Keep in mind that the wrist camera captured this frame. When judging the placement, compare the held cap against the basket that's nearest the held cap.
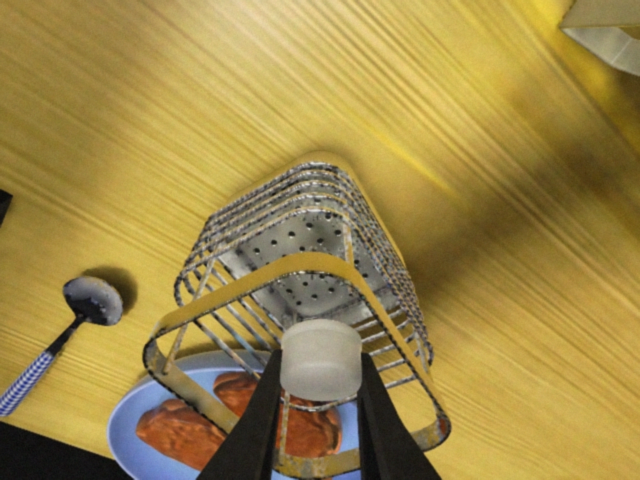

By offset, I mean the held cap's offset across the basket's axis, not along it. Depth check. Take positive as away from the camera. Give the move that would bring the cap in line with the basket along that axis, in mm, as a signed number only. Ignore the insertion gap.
+1

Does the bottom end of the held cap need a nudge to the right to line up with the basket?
No

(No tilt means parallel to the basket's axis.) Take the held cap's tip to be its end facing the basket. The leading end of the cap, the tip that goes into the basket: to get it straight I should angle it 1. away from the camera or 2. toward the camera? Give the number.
1

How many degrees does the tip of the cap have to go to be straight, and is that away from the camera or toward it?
10.6°, away from the camera
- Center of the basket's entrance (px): (311, 331)
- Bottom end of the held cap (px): (321, 341)
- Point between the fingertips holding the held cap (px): (320, 359)
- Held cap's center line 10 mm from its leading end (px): (321, 365)
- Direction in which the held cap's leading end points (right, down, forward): [0.02, -0.69, 0.72]
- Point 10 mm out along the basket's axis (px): (310, 350)
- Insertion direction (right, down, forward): [0.01, -0.55, 0.84]
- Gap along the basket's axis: 6 mm
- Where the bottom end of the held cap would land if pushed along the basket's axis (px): (321, 329)
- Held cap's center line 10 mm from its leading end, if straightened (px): (321, 362)
